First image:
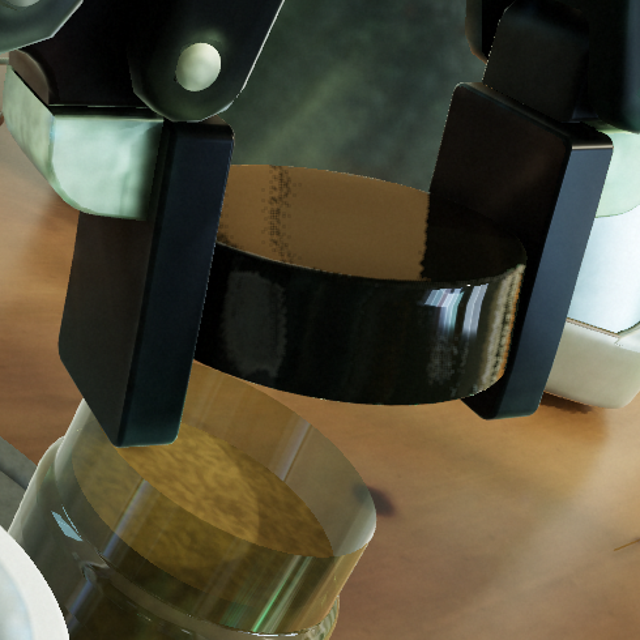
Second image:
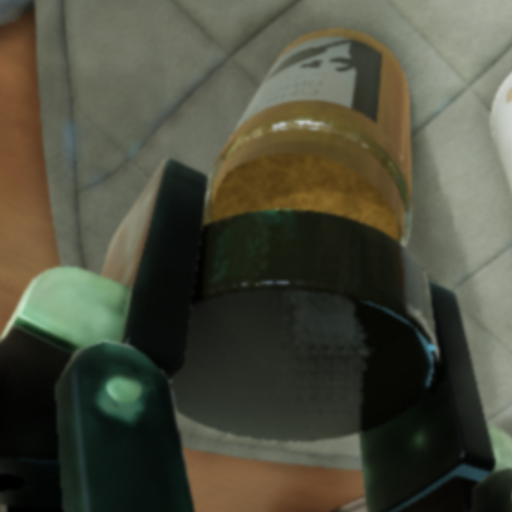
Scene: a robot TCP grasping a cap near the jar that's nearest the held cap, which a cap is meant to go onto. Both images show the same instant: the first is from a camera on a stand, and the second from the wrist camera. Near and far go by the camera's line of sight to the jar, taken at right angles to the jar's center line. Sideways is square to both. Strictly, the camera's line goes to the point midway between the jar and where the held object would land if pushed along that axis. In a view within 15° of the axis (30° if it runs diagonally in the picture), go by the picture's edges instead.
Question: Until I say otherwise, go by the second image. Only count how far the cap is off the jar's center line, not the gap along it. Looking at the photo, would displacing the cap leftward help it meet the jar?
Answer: Yes

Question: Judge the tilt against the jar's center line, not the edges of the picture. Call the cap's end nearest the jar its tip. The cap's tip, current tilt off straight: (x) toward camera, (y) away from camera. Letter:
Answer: x

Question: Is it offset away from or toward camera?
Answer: Toward

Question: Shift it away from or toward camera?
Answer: Away

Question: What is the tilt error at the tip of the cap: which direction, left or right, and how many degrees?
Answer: Left, 10°

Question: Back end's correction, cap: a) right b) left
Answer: b
